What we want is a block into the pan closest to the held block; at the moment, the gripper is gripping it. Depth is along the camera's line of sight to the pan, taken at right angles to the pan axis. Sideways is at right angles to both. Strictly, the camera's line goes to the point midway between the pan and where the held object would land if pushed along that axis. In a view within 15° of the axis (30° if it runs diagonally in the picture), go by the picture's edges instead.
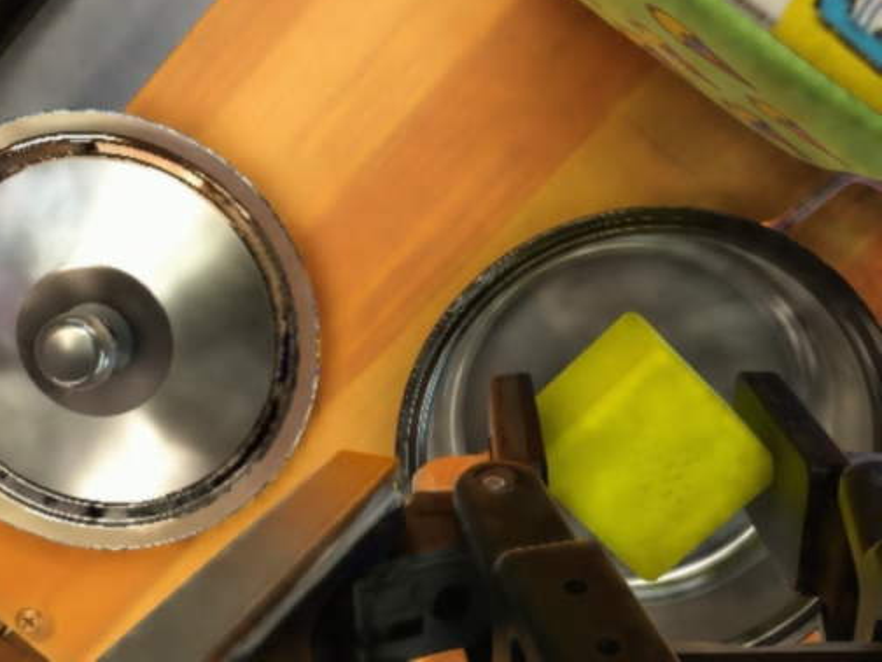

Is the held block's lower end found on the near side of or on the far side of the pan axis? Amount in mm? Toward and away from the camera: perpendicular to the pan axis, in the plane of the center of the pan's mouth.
near side, 13.8 mm
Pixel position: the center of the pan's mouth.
(649, 462)
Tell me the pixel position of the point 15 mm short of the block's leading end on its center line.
(640, 441)
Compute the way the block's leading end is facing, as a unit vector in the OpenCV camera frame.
[0.03, -0.23, 0.97]
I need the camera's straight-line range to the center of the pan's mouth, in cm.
18.8 cm
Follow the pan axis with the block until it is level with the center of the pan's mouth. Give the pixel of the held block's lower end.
(619, 402)
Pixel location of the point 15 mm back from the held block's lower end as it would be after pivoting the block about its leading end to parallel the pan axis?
(640, 439)
